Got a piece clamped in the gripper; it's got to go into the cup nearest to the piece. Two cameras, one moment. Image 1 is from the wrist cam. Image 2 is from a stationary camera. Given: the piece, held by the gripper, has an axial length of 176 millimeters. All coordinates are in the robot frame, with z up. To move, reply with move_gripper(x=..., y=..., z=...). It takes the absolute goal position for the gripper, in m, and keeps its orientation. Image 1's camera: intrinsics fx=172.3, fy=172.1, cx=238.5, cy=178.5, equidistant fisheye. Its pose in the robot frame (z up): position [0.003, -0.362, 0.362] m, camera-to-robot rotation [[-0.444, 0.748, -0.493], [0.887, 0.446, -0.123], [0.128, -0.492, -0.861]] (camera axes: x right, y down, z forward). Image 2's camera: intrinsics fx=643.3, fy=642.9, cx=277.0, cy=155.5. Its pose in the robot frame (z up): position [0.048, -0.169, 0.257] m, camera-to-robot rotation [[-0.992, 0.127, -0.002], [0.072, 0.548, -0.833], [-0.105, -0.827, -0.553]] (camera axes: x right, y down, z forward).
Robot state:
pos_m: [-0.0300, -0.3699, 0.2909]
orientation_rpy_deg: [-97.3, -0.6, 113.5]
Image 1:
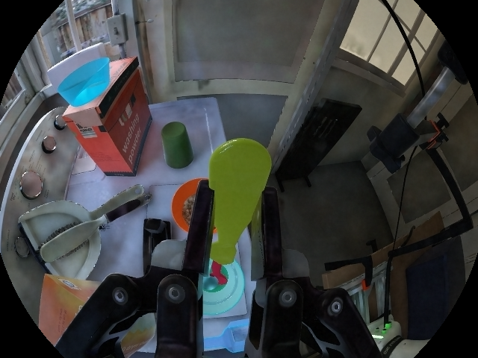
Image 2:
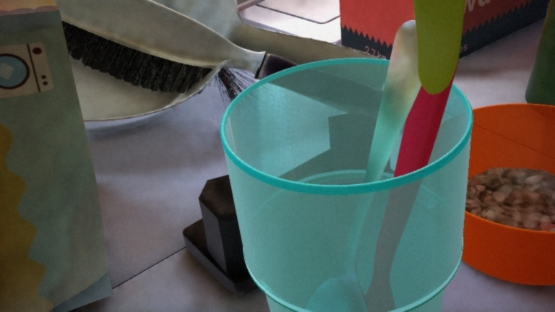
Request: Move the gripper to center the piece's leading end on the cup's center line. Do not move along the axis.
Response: move_gripper(x=-0.0016, y=-0.3747, z=0.2909)
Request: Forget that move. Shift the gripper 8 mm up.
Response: move_gripper(x=-0.0300, y=-0.3699, z=0.2989)
